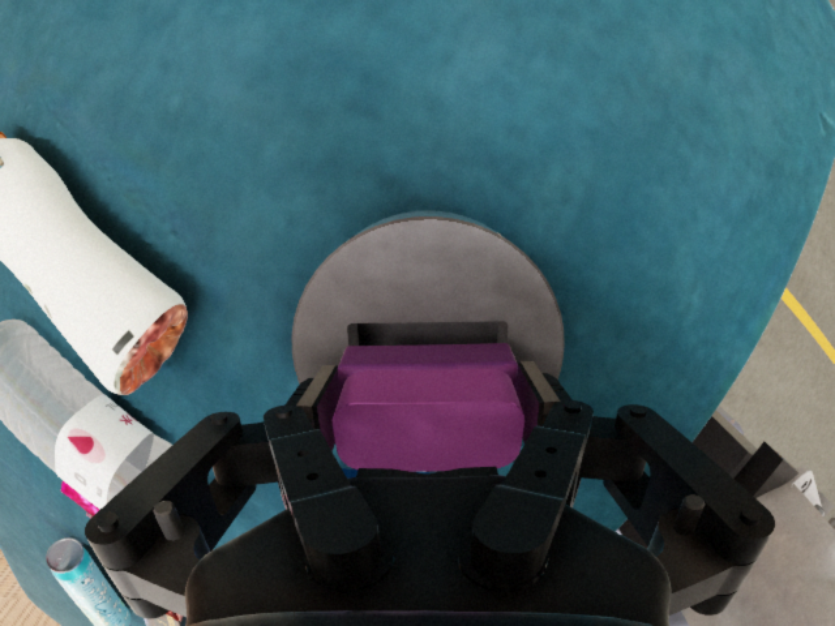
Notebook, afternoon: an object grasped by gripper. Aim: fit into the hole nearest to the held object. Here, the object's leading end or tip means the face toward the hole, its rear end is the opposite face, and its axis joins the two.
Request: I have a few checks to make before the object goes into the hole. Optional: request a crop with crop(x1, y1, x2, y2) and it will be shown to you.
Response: crop(260, 210, 590, 540)
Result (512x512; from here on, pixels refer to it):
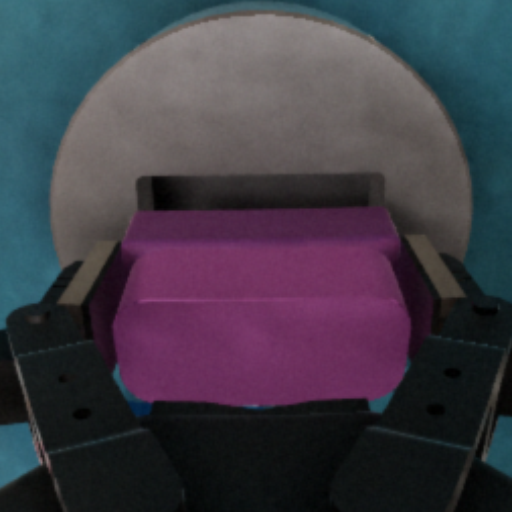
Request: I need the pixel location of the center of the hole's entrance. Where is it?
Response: (261, 232)
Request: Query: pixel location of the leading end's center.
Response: (261, 264)
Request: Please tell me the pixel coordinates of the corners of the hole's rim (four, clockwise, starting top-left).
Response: (135, 176), (385, 172), (378, 282), (145, 285)
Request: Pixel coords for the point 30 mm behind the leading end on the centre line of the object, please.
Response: (261, 332)
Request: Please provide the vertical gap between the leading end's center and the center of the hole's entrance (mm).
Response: 7.4 mm
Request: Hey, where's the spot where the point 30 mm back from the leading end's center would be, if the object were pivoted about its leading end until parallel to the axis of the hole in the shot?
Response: (261, 327)
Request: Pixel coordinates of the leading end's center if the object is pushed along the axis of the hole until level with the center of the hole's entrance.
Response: (261, 251)
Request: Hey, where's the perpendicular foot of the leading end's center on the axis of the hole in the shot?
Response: (261, 244)
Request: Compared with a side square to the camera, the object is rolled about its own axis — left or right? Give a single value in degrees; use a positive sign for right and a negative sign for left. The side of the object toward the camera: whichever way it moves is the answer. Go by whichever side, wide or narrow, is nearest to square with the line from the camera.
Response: 0
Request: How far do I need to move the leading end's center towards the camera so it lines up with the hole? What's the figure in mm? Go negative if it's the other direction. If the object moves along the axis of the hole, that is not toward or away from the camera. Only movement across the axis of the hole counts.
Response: +5.9
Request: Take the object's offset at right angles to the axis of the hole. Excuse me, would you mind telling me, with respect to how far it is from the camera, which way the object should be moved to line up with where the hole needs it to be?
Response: Nearer the camera
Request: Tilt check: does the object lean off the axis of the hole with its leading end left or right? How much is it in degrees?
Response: 0 degrees
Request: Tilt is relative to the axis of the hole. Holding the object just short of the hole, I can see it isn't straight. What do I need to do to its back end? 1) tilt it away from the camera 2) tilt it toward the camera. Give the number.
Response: 2
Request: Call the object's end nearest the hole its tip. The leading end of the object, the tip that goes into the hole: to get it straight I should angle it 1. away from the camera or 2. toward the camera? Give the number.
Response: 1
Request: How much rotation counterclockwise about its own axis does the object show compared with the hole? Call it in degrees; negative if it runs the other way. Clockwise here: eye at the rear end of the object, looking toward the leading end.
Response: 0
